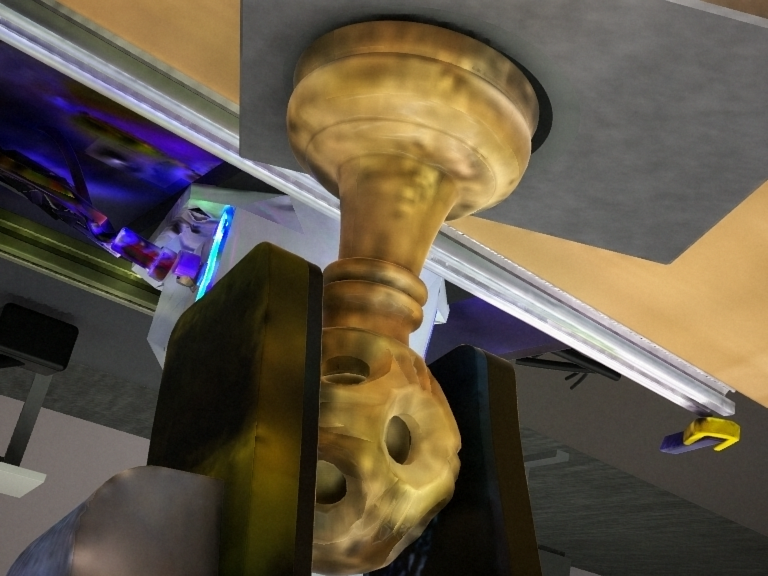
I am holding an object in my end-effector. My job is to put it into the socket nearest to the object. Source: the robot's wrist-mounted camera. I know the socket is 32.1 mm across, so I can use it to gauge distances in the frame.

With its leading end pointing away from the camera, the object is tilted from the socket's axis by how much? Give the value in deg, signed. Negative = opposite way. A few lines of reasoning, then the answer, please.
If it were straight, the object would be seen about 56° from end-on
It's seen about 55° from end-on
Its rear end leans 56 - 55 = 1° towards the camera, so its leading end points away from the camera
Answer: 1

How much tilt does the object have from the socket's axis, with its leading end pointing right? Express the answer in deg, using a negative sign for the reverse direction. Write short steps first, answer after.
Leading end at (415, 101)
50 mm back along its center line: (334, 487)
If it were straight, that would be at (329, 488)
The difference has a component of 4.0 px right
At about 9.4 px/mm, that's 4.0 / 9.4 = 0.4 mm
Its rear end leans asin(0.4 / 50) = 0° that way
Answer: 0

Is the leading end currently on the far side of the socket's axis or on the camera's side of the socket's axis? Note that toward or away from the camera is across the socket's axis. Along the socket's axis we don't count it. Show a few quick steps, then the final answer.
Leading end at (415, 101), socket at (428, 108)
Gap along the axis ≈ 1.0 mm
Pushed straight in, it lands at (417, 95)
Its miss has a component of 10.9 px towards the camera
Scale that way ≈ 4.44 px/mm
Offset = 10.9 / 4.44 = 2.5 mm
Answer: camera's side

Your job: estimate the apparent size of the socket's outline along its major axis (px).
248 px

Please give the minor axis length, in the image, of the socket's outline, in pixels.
141 px

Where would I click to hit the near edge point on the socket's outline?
(446, 30)

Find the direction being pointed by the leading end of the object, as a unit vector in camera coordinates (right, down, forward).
[0.19, -0.90, 0.39]
